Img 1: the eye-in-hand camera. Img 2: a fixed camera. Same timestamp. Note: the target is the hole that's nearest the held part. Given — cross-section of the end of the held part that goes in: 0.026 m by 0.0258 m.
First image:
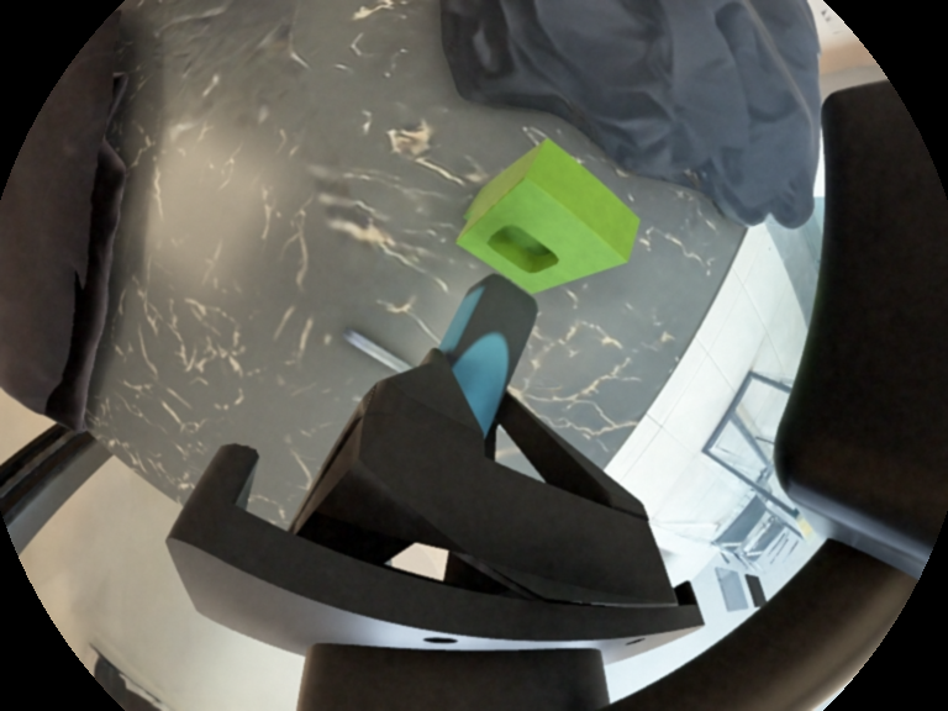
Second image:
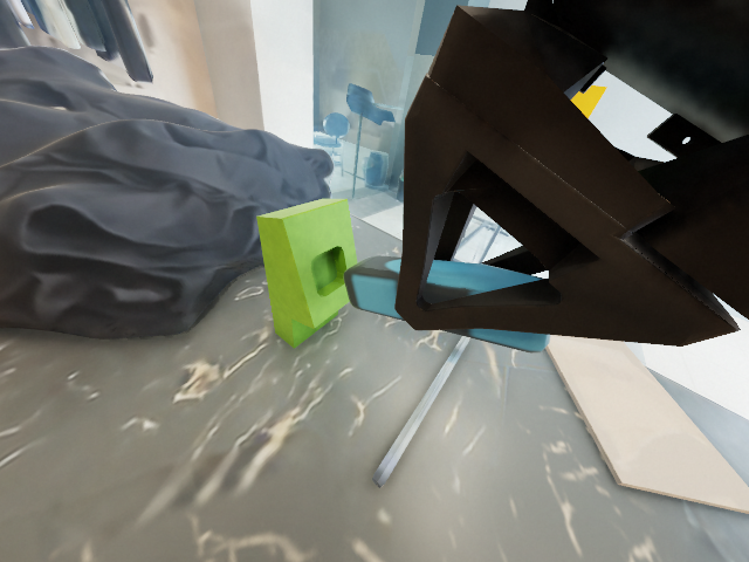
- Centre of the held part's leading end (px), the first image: (506, 291)
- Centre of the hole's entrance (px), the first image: (521, 250)
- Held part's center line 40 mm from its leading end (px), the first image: (466, 378)
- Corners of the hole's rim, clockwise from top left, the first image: (482, 242), (510, 220), (564, 260), (530, 275)
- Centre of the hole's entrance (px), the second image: (331, 271)
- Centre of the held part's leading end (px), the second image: (357, 280)
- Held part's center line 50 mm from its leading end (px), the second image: (438, 294)
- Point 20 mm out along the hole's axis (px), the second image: (356, 277)
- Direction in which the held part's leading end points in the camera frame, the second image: [-0.78, -0.12, 0.61]
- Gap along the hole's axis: 17.7 mm
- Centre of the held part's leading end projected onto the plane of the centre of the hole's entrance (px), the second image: (336, 275)
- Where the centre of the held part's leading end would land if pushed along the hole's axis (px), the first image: (522, 258)
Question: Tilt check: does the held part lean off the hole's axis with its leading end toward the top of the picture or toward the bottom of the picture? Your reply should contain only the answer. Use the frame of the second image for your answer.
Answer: Down
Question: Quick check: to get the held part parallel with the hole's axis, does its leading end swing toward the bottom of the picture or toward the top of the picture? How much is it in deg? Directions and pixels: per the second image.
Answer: Up, 4°
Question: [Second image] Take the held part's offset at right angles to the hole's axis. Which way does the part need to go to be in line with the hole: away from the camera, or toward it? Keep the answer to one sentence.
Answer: It needs to go toward the camera.
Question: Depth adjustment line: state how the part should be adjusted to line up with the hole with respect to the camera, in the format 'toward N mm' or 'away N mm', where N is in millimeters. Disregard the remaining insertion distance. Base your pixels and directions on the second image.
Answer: toward 5.1 mm
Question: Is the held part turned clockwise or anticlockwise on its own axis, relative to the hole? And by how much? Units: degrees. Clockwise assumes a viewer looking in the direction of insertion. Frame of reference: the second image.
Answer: 0°
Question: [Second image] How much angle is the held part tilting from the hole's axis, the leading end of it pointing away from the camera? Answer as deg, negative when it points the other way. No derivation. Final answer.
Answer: 4
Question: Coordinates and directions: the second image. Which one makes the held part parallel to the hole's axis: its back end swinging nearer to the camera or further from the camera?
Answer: Further
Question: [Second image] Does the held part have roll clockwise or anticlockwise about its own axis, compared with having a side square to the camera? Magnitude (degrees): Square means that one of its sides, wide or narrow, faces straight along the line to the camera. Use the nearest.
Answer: Anticlockwise, 32°
